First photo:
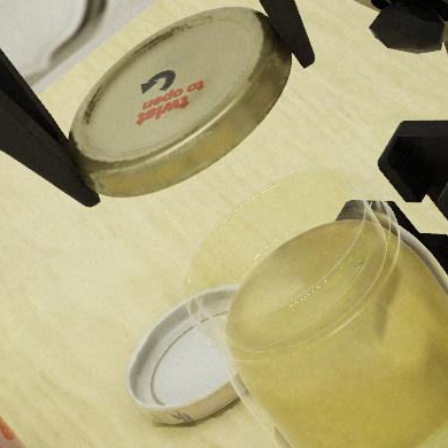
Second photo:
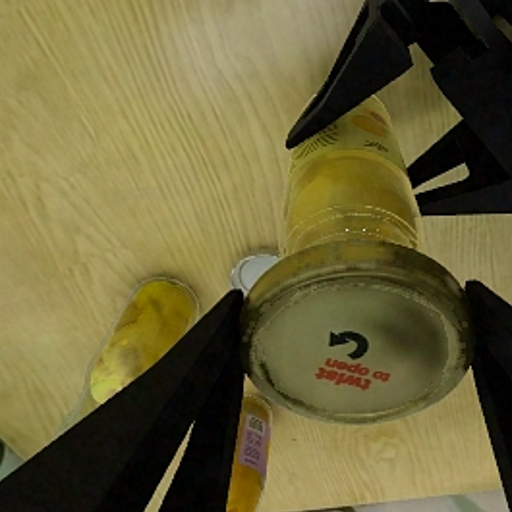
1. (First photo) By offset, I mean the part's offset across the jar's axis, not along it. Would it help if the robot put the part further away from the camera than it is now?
No
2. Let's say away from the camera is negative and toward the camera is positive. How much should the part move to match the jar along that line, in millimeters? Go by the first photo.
+17.7 mm
